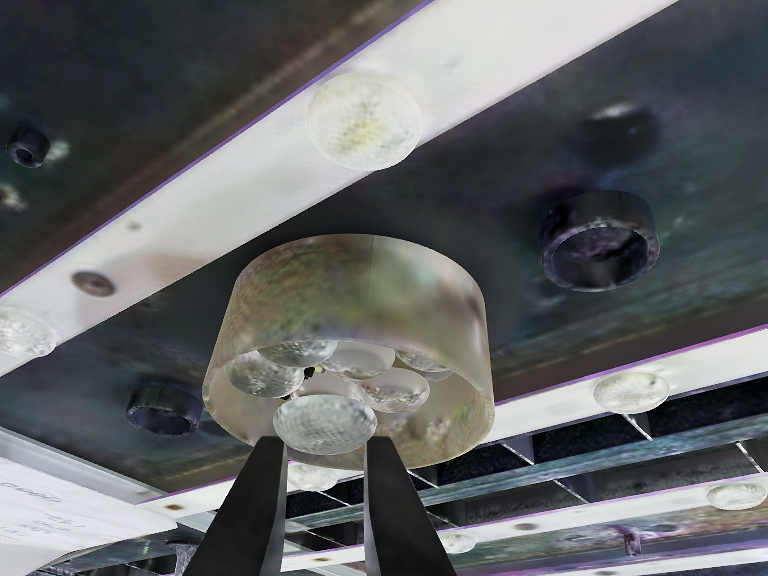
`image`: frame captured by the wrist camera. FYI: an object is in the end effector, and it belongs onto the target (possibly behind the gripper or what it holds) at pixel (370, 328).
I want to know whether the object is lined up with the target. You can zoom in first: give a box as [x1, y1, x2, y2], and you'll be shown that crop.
[190, 190, 470, 470]
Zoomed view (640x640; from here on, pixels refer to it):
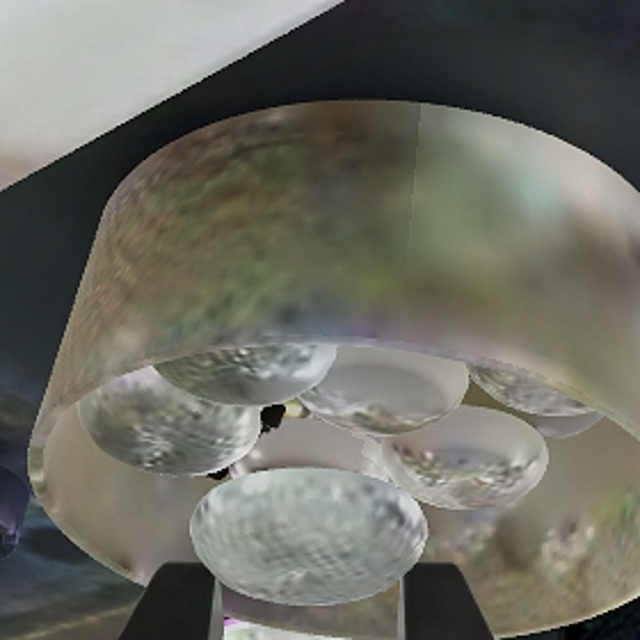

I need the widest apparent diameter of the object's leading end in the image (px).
236

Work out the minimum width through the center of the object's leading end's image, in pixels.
102

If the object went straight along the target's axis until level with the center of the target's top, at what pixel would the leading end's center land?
(341, 275)

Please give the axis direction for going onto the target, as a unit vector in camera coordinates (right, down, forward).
[0.07, -0.80, 0.60]

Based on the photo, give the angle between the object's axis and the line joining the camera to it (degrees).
64.9

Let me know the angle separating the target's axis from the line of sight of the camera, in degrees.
56.8

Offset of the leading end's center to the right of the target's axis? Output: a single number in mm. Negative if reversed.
-5.6

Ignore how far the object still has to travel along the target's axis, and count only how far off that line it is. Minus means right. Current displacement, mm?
5.6 mm

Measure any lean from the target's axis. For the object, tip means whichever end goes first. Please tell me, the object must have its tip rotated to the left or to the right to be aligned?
To the right.

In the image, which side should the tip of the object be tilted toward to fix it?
Right

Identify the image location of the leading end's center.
(309, 519)

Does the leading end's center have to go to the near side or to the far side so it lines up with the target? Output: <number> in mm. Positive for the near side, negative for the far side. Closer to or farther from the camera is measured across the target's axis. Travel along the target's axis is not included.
-4.6

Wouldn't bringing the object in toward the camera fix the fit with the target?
No

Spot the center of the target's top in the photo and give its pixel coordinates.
(411, 317)

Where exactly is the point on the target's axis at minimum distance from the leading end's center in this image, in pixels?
(389, 557)
